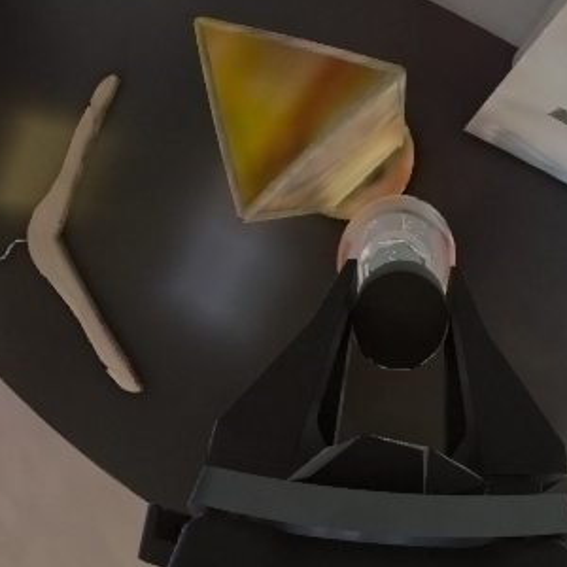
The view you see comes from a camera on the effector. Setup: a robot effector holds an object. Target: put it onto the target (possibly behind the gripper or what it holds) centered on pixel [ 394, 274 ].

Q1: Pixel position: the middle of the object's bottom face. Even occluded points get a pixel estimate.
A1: (400, 308)

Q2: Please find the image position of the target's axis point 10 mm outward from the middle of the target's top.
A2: (393, 278)

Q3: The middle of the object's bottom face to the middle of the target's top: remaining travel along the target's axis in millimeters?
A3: Can't tell exactly from nearly end-on: about 23 to 42 mm. A side view would settle it.

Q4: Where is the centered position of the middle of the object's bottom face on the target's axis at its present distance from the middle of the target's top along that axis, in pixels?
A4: (392, 287)

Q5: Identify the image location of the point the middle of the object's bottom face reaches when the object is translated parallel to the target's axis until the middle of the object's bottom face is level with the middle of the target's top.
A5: (400, 292)

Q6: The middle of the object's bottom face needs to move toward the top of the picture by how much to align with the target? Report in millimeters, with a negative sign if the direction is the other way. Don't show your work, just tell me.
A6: 6.9

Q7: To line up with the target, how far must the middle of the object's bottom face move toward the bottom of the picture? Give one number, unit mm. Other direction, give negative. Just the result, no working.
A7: -6.9

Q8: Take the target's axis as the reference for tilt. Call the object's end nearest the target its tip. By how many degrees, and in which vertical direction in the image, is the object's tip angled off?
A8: 5° up

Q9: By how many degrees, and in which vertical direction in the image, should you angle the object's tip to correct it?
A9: 5° down

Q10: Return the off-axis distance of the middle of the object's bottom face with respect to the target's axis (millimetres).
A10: 7.4 mm
